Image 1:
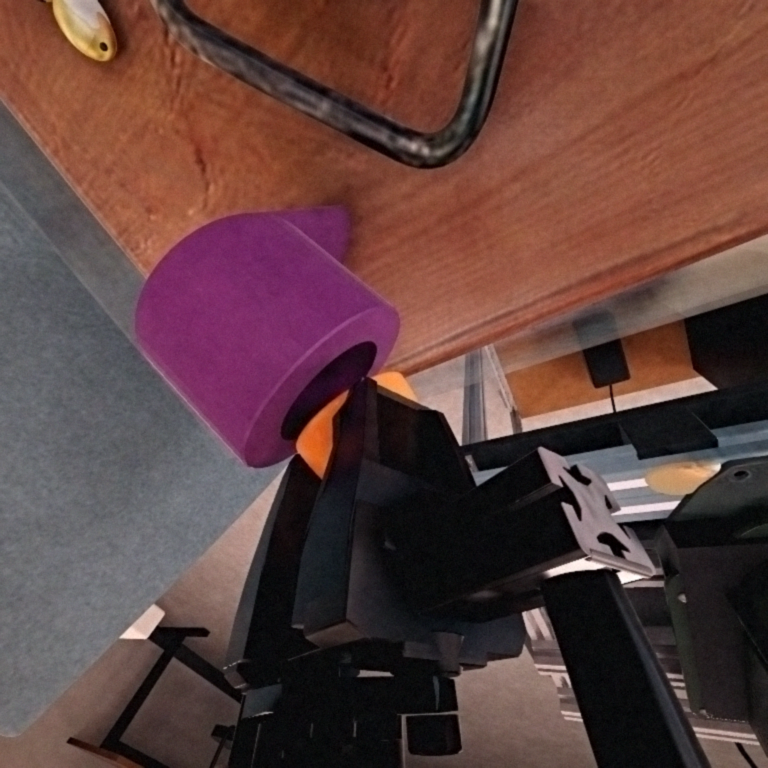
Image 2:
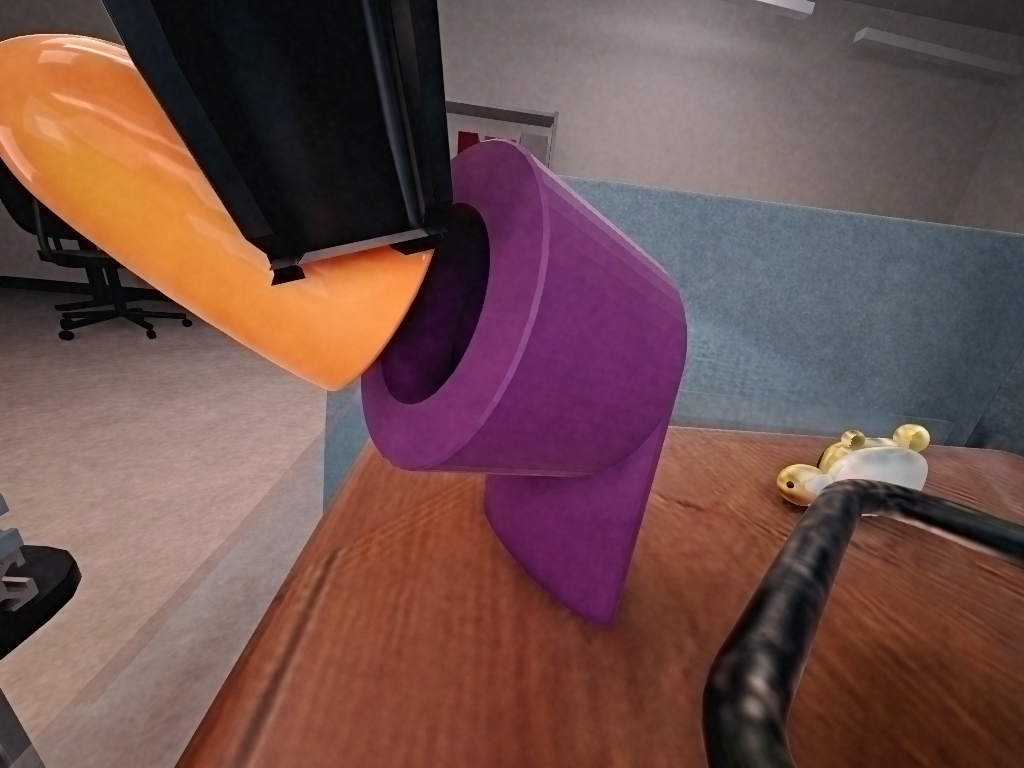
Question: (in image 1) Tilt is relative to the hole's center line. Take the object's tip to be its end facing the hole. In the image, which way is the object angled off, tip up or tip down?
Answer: Tip up
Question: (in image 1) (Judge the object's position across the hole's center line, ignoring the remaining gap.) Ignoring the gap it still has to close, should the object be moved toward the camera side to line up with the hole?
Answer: Yes
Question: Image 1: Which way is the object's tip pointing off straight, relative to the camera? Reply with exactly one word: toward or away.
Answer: away
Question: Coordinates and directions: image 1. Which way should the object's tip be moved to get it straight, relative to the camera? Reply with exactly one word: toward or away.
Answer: toward
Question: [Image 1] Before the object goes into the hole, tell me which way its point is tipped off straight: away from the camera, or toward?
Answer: Away
